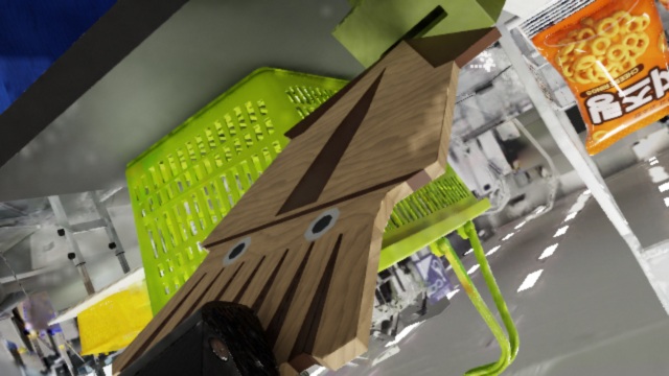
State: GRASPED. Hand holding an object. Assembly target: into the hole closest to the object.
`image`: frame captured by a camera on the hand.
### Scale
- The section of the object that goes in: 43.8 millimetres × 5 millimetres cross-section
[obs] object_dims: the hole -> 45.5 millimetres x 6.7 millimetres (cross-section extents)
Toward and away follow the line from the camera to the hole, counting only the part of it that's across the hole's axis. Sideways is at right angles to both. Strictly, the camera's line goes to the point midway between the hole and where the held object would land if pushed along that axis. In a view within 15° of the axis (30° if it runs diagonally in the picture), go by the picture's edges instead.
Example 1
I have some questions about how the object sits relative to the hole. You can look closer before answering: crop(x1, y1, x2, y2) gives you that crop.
crop(250, 0, 530, 280)
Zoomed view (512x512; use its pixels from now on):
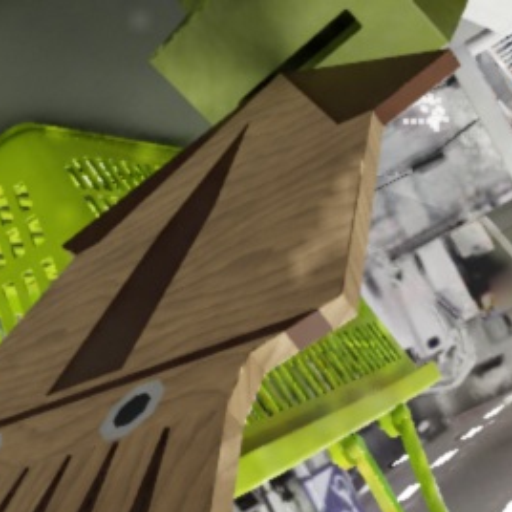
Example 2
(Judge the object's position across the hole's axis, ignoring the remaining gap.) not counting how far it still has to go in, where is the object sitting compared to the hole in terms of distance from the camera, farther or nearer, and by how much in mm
farther, 4 mm
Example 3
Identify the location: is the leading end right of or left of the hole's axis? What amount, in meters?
Left, 0.001 m
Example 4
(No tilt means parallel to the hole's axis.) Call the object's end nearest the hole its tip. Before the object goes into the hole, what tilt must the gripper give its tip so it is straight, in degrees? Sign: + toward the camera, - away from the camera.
-2°
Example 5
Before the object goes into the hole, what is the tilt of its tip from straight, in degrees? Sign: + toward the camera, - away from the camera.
+2°
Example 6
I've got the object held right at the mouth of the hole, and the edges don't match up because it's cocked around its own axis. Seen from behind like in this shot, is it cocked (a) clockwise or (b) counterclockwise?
a
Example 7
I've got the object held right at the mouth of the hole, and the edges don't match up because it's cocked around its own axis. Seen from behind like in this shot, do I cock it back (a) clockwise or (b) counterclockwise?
b
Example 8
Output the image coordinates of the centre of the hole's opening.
(296, 67)
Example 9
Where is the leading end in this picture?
(285, 80)
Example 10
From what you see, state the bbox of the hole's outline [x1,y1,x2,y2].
[235, 8, 363, 120]
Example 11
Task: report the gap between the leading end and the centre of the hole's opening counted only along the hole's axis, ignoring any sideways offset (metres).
0.002 m
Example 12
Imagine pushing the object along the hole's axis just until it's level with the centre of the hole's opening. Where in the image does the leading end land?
(287, 76)
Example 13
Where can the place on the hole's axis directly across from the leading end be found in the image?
(293, 71)
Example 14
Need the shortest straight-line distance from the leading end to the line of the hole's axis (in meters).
0.004 m
